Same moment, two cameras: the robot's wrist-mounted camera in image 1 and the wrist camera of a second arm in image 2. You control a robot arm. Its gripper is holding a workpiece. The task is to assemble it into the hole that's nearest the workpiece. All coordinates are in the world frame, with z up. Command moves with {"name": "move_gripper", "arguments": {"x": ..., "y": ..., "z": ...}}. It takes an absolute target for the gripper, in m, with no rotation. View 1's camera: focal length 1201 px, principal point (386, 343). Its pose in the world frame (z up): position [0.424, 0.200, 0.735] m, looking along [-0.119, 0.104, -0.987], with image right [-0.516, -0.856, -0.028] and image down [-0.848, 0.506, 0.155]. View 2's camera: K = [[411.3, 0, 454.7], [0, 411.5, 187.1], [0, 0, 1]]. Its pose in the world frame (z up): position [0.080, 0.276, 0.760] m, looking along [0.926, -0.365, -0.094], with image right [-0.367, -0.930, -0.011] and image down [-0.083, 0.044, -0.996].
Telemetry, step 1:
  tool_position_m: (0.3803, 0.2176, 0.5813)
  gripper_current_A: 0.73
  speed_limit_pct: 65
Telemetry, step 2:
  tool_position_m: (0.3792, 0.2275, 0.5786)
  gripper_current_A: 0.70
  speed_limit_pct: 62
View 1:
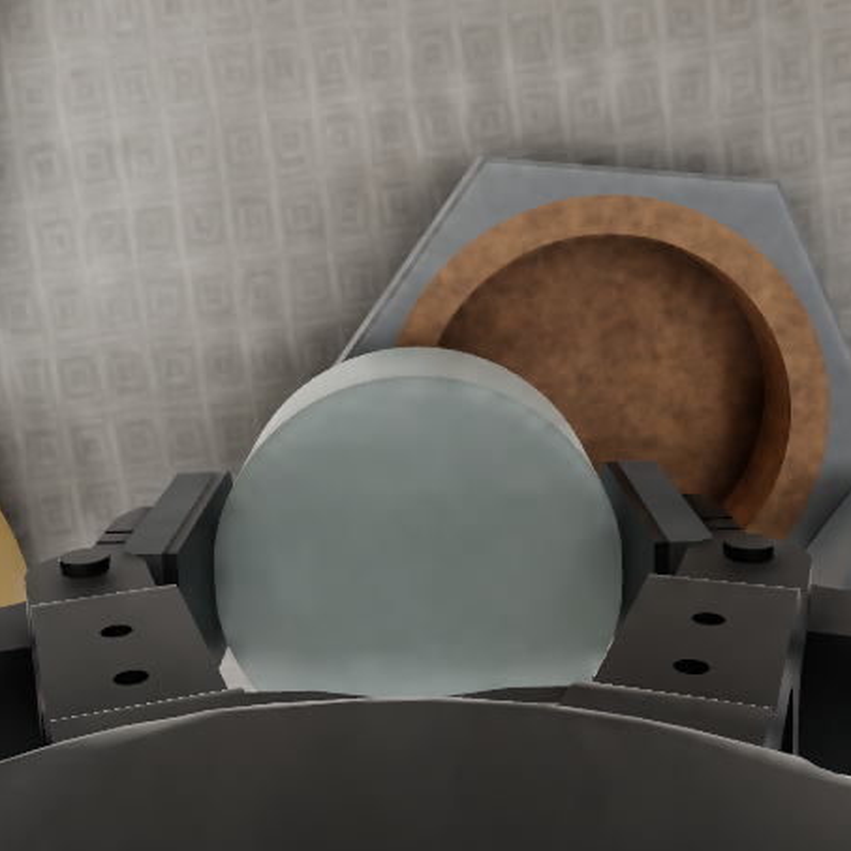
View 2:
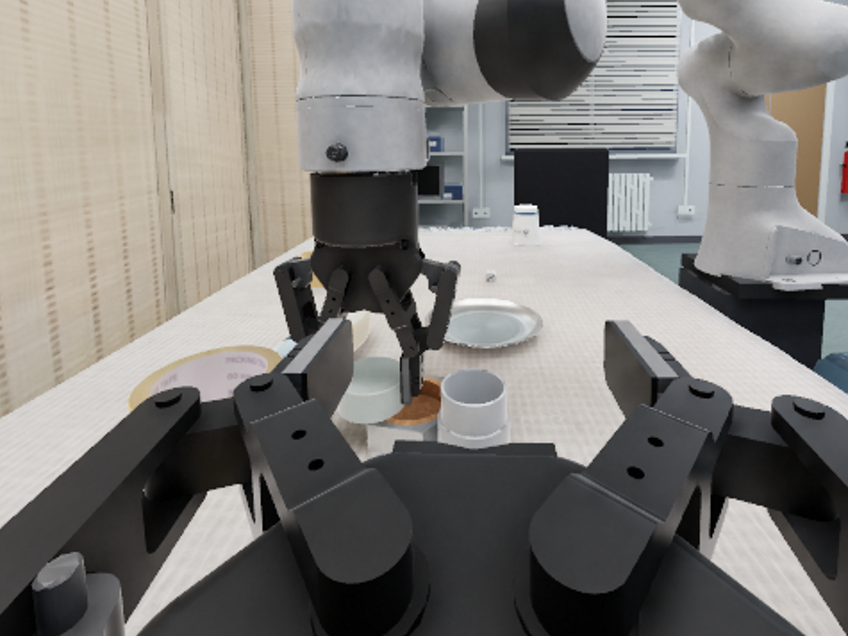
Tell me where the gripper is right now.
(0.3792, 0.2275, 0.5786)

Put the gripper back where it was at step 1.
{"name": "move_gripper", "arguments": {"x": 0.3803, "y": 0.2176, "z": 0.5813}}

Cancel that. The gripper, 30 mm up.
{"name": "move_gripper", "arguments": {"x": 0.3792, "y": 0.2275, "z": 0.6086}}
